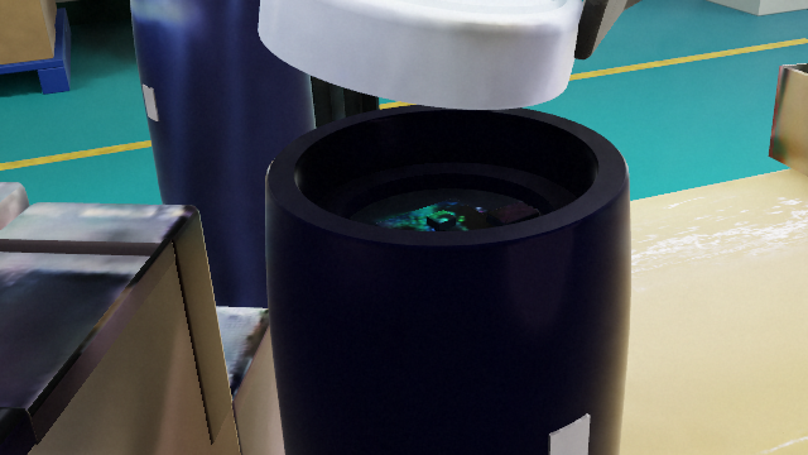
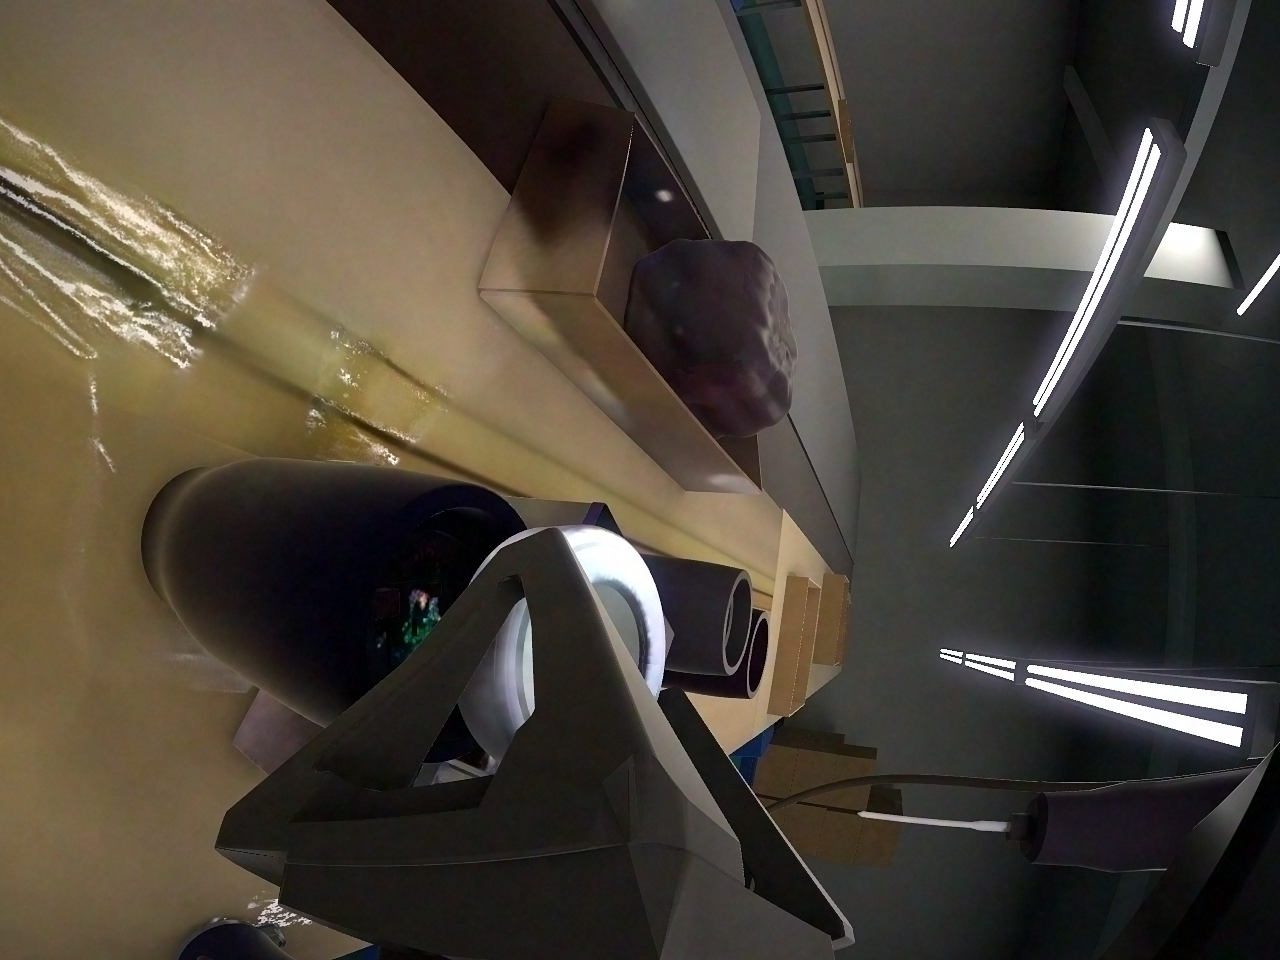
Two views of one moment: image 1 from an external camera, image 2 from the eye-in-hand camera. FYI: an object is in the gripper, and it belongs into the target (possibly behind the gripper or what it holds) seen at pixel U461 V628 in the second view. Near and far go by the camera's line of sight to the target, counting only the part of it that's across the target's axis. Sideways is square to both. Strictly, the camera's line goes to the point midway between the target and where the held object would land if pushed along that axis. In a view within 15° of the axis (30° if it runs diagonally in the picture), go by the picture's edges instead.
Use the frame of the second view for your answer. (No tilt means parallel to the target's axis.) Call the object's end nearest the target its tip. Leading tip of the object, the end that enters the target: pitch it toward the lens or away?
Toward the lens
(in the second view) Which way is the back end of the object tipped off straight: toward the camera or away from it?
The back end is tipped toward the camera.
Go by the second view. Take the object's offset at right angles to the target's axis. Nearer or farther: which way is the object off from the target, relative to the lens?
Farther
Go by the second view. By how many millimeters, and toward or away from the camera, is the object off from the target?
5.5 mm away from the camera.
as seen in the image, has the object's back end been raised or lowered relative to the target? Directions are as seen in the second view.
it's been raised.
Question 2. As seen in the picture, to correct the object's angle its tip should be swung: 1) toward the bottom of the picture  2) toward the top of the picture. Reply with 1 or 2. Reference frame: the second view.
2
